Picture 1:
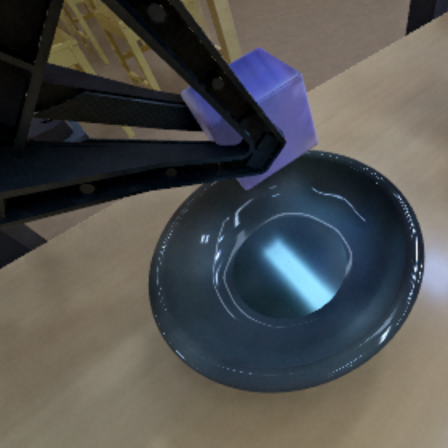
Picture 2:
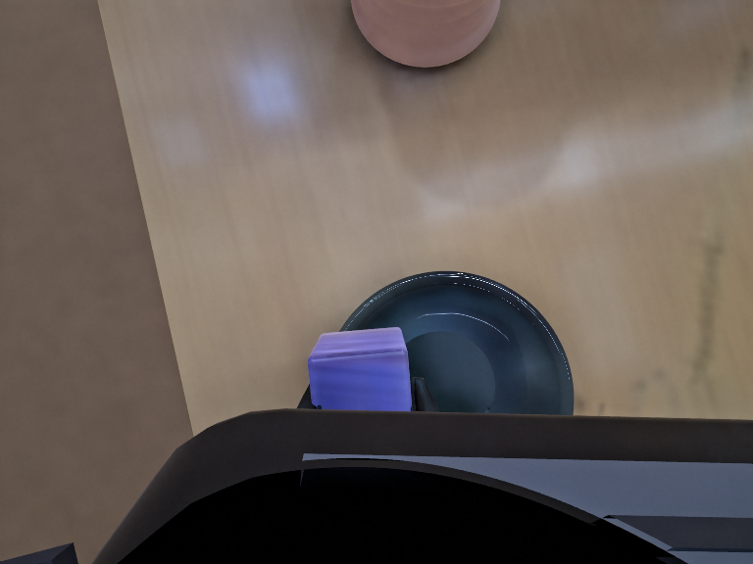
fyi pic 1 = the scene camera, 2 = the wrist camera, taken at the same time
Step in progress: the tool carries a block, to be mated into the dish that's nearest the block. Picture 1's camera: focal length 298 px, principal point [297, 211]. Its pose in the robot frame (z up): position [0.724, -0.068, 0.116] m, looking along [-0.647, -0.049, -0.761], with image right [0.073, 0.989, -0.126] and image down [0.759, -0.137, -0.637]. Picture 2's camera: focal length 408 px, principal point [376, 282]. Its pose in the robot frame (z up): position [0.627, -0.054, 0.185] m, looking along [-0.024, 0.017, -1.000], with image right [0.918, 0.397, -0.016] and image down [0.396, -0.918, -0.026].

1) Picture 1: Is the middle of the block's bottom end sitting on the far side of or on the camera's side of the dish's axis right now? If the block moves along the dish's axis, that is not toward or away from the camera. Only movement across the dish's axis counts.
Far side

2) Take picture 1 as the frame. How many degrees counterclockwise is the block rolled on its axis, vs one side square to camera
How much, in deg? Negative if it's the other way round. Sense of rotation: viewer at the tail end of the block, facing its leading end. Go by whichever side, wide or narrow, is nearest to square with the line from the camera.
14

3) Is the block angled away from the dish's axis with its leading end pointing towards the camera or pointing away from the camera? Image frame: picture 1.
Away
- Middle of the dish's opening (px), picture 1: [280, 234]
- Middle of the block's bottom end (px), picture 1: [266, 149]
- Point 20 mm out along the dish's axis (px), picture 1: [268, 195]
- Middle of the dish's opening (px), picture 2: [446, 397]
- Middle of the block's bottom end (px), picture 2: [364, 374]
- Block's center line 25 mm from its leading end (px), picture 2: [362, 405]
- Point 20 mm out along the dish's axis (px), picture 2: [456, 413]
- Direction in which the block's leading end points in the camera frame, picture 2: [-0.01, -0.11, 0.99]
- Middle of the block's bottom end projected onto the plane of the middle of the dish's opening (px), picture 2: [366, 367]
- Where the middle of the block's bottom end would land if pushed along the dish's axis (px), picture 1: [272, 173]

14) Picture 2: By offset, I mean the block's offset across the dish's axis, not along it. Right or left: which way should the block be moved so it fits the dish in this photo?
right

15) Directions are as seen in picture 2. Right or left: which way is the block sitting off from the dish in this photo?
left
